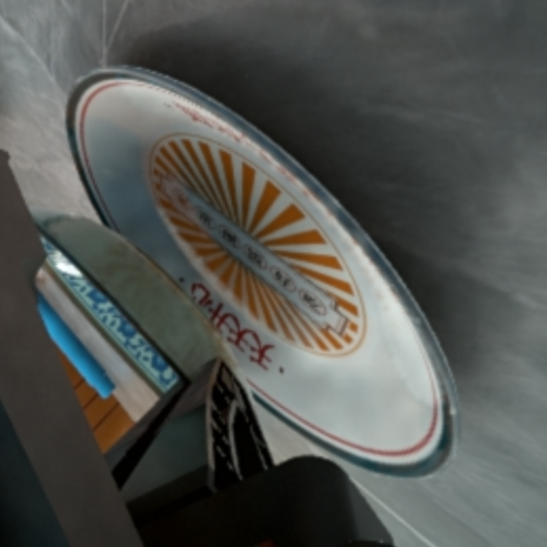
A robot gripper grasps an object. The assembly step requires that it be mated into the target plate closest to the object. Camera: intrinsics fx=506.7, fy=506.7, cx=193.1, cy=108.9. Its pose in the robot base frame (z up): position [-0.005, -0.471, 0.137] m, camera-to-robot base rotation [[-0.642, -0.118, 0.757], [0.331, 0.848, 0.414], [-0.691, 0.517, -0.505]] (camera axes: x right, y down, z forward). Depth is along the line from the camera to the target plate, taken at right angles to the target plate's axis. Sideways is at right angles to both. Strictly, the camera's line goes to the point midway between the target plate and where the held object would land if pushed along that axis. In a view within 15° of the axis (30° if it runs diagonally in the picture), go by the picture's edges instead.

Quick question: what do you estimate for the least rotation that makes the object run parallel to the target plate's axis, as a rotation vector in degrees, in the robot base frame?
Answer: [6, -1, 0]
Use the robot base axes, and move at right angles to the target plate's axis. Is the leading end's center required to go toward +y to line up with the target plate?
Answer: no
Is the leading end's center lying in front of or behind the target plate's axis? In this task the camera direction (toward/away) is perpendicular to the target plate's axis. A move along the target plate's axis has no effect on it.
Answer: behind
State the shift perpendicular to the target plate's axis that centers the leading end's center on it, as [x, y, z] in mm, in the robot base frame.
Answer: [-28.9, -17.6, 0.0]
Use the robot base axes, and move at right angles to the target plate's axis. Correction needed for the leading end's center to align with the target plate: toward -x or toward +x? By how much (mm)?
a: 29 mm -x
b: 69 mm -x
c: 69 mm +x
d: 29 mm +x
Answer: a
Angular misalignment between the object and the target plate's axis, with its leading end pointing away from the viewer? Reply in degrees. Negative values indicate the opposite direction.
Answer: -4.9
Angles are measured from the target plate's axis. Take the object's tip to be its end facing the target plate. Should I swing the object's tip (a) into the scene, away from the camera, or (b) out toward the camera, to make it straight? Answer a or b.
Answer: a
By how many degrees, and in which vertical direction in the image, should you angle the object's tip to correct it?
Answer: 3.2° down
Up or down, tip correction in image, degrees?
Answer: Down 3.2°
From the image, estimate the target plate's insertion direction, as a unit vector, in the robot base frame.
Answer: [0.00, 0.00, -1.00]
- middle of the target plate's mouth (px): (212, 276)
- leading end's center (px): (164, 296)
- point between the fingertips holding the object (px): (217, 379)
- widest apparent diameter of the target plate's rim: 516 px
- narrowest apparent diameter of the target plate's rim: 185 px
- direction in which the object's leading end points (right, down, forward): [0.67, -0.60, 0.45]
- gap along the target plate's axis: 10 mm
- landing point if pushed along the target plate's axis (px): (180, 280)
